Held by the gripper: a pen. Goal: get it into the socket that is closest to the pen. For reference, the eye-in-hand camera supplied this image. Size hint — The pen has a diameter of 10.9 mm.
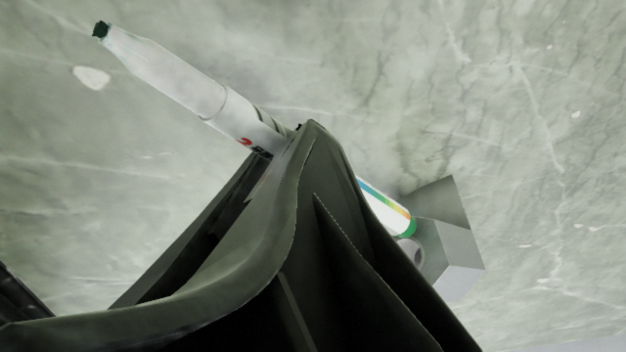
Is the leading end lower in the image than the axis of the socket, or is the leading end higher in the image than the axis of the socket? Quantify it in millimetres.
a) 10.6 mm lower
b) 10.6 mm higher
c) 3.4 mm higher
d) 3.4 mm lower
b
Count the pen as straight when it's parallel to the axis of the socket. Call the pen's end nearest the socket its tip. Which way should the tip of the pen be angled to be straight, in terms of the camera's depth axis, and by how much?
Away from the camera, 4°
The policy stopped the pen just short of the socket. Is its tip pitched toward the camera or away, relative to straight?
Its tip is pitched toward the camera.
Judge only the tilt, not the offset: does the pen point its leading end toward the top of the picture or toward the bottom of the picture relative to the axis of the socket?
down
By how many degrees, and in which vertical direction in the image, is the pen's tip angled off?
10° down
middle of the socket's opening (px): (405, 255)
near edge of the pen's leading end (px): (416, 228)
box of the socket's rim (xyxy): [389, 238, 421, 273]
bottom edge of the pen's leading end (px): (402, 238)
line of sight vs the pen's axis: 32°
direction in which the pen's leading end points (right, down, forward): [0.58, 0.36, 0.73]
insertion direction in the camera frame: [0.56, 0.18, 0.81]
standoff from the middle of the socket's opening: 2.3 mm
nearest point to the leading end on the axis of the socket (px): (402, 255)
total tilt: 11°
